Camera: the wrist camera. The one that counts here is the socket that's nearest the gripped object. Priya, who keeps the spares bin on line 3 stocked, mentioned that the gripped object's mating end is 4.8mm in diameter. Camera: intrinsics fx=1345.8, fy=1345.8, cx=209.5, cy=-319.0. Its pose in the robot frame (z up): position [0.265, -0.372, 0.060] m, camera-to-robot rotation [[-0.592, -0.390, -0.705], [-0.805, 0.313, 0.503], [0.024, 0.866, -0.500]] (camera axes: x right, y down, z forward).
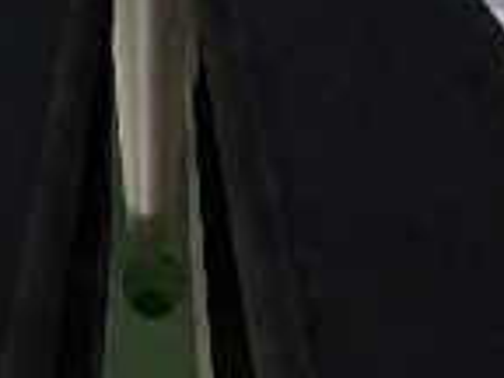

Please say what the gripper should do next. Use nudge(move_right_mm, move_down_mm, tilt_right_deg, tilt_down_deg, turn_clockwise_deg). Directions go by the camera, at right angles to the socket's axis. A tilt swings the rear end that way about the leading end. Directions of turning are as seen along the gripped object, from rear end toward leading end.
nudge(0.4, 4.3, 1, 6, 0)

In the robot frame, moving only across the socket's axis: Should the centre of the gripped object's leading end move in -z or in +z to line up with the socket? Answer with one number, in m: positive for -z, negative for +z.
-0.0043

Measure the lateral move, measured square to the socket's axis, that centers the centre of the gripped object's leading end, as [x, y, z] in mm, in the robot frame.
[-0.2, -0.2, 4.3]

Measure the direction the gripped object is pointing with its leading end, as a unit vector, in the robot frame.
[-0.78, 0.62, 0.10]

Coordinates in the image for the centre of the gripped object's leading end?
[151, 231]

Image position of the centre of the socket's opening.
[153, 283]

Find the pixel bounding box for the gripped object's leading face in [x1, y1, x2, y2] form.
[127, 207, 174, 255]

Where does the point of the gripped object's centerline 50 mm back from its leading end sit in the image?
[150, 34]

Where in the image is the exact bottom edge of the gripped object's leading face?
[150, 256]

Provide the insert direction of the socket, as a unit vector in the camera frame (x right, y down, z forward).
[-0.05, 0.50, 0.86]

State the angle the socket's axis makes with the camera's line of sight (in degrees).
6 degrees

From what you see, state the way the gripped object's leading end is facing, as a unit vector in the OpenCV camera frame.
[-0.03, 0.59, 0.81]

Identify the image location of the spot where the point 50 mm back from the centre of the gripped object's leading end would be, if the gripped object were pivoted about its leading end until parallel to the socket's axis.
[161, 115]

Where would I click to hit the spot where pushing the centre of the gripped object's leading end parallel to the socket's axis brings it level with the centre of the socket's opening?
[150, 235]
